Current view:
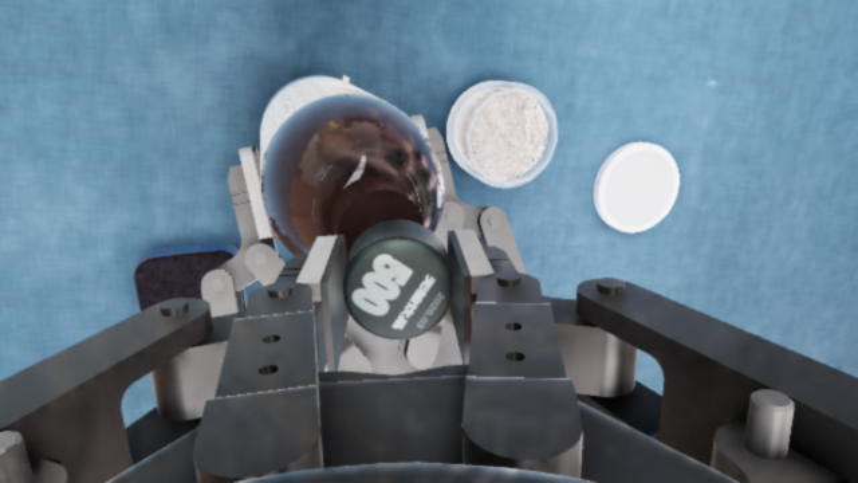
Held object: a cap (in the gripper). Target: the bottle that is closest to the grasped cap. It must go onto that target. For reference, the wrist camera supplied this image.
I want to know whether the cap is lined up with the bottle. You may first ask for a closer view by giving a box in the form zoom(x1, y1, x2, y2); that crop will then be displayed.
zoom(260, 100, 500, 340)
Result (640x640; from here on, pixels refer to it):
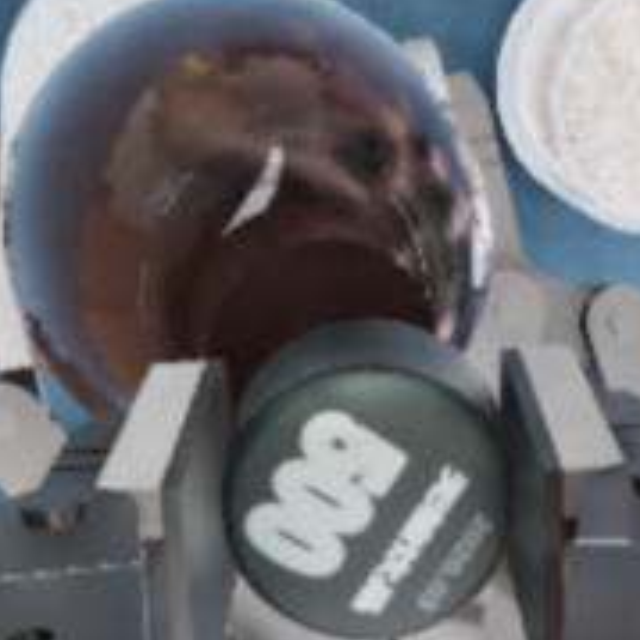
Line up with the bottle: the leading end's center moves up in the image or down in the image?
up
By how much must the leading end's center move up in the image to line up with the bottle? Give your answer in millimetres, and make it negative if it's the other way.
+9.0
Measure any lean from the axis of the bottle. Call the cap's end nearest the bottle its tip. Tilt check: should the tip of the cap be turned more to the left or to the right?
left
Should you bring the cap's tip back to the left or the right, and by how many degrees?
The left, 12°
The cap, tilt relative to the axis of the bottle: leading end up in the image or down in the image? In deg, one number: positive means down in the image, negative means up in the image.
-1
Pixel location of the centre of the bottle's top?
(324, 353)
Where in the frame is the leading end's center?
(368, 450)
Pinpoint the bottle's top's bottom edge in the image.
(327, 464)
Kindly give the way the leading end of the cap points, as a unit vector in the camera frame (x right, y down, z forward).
[-0.05, -0.32, 0.94]
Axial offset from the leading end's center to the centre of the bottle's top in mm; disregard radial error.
5.1 mm
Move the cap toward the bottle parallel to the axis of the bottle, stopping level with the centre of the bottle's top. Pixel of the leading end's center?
(358, 433)
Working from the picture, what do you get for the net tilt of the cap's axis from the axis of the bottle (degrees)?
12°
